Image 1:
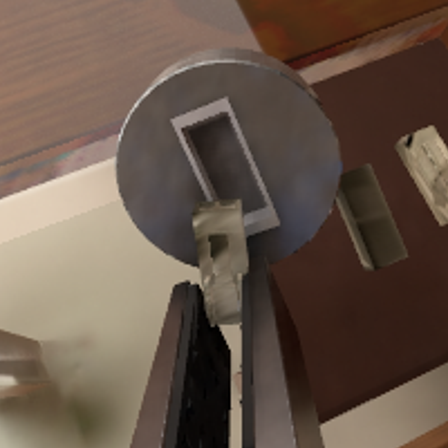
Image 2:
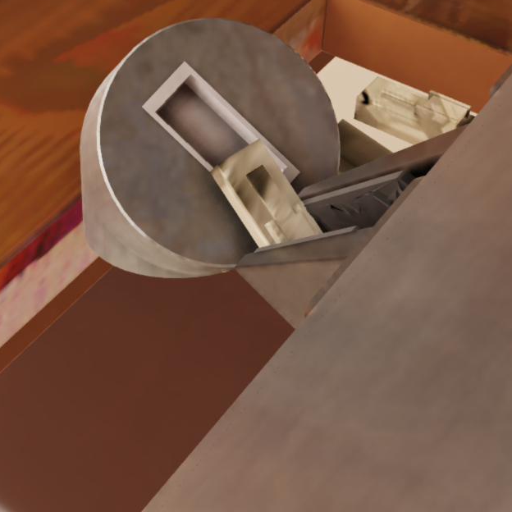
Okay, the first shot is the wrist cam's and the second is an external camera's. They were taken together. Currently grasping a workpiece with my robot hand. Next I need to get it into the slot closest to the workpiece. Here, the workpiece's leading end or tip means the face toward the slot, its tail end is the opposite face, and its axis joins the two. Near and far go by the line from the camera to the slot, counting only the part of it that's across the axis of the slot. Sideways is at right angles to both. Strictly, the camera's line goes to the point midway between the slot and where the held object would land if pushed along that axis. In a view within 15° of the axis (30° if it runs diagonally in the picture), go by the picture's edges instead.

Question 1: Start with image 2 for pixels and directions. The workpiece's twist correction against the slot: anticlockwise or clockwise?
The twist correction is anticlockwise.

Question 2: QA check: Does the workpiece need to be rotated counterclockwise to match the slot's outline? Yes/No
Yes

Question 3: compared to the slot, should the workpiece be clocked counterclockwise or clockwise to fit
counterclockwise

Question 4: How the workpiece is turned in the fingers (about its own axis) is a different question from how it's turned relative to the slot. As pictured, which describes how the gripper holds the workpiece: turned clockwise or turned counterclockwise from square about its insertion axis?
It's held turned clockwise from square.

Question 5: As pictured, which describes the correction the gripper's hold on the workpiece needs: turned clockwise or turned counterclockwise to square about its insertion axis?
It needs to be turned counterclockwise.

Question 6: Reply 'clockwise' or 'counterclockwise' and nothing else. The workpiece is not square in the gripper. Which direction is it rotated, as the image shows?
clockwise

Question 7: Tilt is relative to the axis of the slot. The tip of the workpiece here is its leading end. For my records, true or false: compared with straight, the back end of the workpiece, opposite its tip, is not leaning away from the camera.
True

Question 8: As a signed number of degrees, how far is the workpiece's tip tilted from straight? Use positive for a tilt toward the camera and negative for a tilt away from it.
-2°

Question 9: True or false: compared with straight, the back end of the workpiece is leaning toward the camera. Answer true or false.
true

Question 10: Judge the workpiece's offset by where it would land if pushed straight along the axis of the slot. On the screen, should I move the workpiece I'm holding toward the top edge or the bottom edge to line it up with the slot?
top

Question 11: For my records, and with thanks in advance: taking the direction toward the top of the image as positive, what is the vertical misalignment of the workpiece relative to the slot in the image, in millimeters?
-19 mm

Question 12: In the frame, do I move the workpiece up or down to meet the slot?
up

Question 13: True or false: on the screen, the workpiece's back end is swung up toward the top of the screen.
True

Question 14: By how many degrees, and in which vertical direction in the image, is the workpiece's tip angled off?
5° down

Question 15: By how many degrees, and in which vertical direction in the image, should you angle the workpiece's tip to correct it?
5° up
